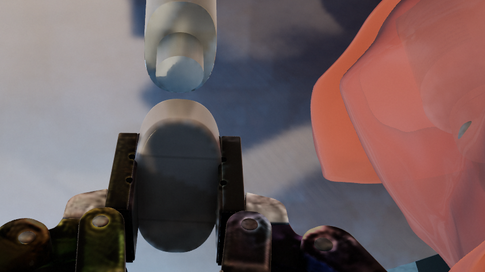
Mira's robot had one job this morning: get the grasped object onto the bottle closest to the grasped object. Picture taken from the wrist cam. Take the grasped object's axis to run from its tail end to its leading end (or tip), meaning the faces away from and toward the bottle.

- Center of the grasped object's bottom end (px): (177, 163)
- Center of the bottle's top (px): (179, 74)
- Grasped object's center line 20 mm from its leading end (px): (176, 189)
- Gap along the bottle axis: 41 mm
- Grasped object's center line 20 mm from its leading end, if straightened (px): (176, 212)
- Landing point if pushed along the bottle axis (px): (180, 81)
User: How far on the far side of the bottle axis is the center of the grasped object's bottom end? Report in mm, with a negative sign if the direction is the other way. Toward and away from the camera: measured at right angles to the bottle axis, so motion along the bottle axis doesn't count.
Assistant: 4
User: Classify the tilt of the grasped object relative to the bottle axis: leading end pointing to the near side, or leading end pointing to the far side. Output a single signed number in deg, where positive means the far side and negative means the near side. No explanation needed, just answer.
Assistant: 27.4
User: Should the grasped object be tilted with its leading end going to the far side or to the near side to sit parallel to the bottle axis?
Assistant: Near side
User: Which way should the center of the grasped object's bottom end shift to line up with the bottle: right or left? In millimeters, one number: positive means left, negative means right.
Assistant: 0
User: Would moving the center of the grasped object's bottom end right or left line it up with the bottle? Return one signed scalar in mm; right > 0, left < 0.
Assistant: 0
